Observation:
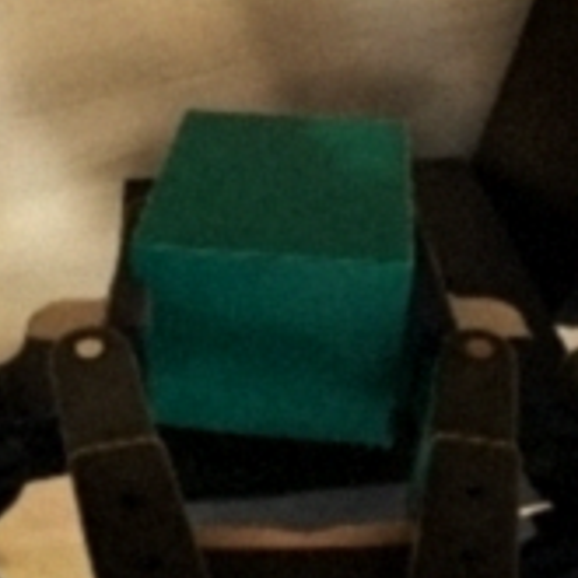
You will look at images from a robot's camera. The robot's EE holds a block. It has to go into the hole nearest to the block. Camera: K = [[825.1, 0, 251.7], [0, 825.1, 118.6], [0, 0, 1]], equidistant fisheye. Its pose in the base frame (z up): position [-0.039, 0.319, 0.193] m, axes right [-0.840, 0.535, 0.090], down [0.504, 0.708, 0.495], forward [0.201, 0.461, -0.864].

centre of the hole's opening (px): (376, 356)
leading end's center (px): (282, 359)
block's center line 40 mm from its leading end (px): (285, 203)
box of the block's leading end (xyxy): [152, 281, 392, 450]
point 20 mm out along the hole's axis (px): (383, 286)
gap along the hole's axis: 1.7 mm
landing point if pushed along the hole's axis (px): (282, 364)
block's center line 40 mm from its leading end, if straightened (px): (283, 203)
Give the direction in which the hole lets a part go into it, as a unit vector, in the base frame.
[0.52, 0.85, 0.00]
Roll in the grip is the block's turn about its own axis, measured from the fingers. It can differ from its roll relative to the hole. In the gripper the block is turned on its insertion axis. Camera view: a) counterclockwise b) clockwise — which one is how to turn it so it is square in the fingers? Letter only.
a
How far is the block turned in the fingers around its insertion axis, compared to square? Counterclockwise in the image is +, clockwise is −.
-9°
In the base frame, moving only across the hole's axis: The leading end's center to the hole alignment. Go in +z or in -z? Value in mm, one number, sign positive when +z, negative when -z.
0.3
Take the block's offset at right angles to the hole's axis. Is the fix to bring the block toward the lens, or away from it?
Away from the lens, 3.8 mm.
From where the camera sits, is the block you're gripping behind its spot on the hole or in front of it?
In front
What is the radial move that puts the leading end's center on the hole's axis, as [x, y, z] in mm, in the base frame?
[-16.9, 10.4, 0.3]
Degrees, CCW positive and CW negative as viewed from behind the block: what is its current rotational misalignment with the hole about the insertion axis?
-13°
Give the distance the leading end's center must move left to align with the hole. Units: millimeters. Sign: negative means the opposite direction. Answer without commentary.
-19.5
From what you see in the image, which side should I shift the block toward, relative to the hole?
The right
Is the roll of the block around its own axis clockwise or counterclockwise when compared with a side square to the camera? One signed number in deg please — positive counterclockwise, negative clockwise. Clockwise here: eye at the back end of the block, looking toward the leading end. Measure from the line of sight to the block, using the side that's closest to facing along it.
-5
